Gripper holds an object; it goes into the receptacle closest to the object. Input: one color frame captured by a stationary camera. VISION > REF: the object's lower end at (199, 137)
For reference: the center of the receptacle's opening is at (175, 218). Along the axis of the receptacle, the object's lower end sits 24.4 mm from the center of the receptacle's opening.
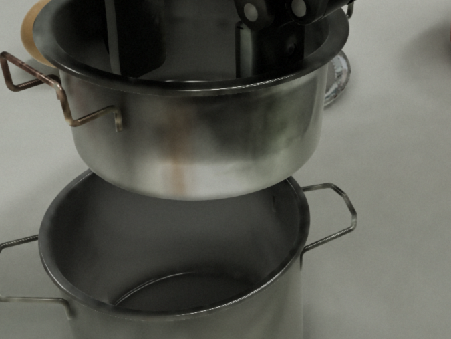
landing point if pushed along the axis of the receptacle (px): (205, 191)
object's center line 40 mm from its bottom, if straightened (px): (188, 37)
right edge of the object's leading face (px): (314, 130)
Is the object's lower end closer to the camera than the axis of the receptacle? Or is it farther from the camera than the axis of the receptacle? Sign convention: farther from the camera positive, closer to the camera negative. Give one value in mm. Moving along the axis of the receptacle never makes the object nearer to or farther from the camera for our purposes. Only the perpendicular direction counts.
+14
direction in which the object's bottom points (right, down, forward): [-0.04, 0.82, 0.57]
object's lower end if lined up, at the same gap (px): (167, 164)
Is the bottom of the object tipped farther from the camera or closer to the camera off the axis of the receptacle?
closer
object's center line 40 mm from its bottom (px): (194, 32)
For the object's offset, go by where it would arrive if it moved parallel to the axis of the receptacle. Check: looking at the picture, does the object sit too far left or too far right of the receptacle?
Too far right
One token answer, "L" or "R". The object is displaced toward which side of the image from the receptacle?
R
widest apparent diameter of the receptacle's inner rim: 254 px
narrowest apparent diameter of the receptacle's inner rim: 161 px
